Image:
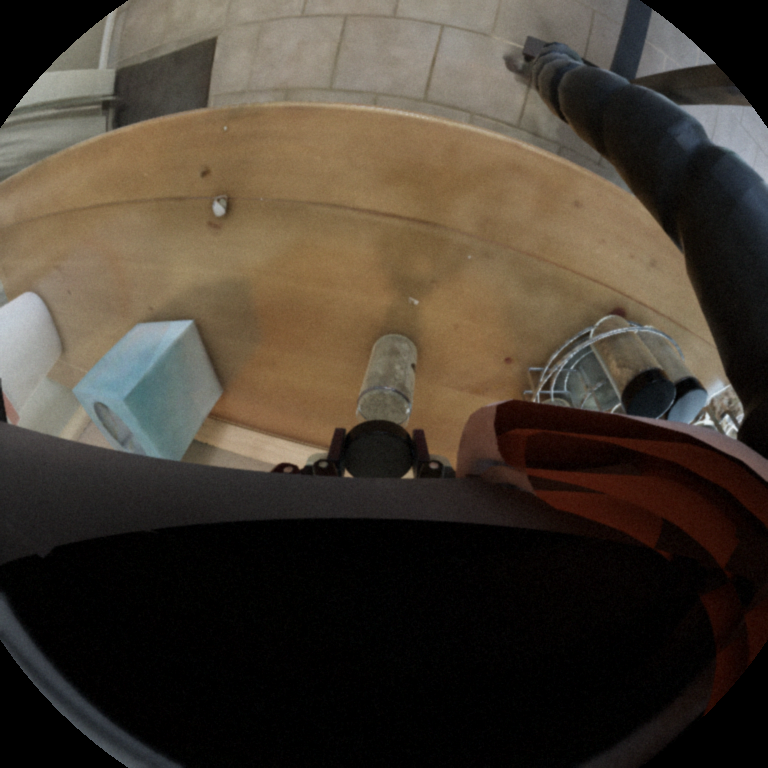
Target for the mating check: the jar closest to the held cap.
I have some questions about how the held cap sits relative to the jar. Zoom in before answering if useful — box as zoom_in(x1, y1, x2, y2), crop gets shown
zoom_in(300, 360, 470, 530)
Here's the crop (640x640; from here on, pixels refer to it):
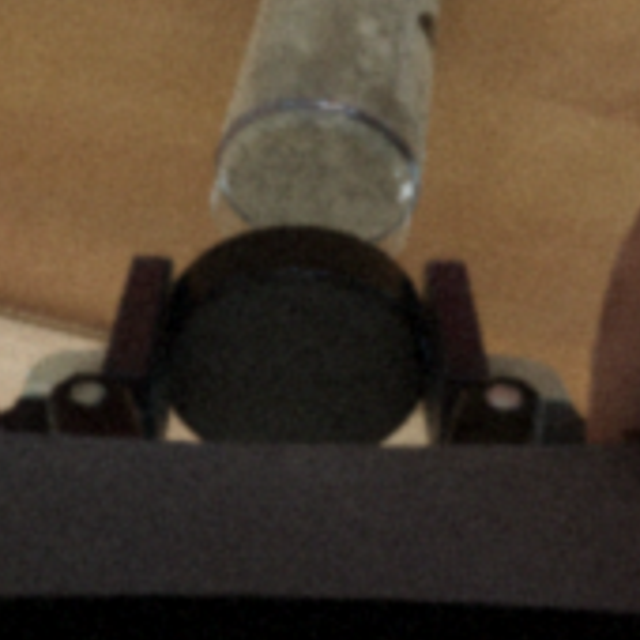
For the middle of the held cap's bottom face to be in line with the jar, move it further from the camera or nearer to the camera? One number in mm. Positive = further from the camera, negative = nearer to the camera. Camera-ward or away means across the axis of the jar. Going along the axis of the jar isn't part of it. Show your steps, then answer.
Leading end at (293, 328), jar at (308, 219)
Gap along the axis ≈ 37.6 mm
Pushed straight on, it lands at (323, 175)
Its miss has a component of 45.9 px nearer to the camera
Scale that way ≈ 3.51 px/mm
Offset = 45.9 / 3.51 = 13.1 mm
Answer: 13.1
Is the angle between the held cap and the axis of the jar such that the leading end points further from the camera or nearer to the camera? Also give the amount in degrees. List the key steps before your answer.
If it were straight, the held cap would be seen about 53° from end-on
It's seen about 41° from end-on
Its tail end leans 53 - 41 = 12° nearer to the camera, so its leading end points further from the camera
Answer: 12° further
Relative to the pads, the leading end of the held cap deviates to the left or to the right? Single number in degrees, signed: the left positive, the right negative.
1
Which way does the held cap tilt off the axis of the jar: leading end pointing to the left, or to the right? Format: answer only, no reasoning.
left
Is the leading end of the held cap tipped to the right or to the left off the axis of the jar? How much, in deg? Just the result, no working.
8° left
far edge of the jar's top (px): (296, 282)
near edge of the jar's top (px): (322, 148)
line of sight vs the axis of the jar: 47°
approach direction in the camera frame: [0.14, -0.65, 0.75]
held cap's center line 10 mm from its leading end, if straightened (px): (284, 375)
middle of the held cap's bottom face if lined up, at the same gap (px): (278, 370)
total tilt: 15°
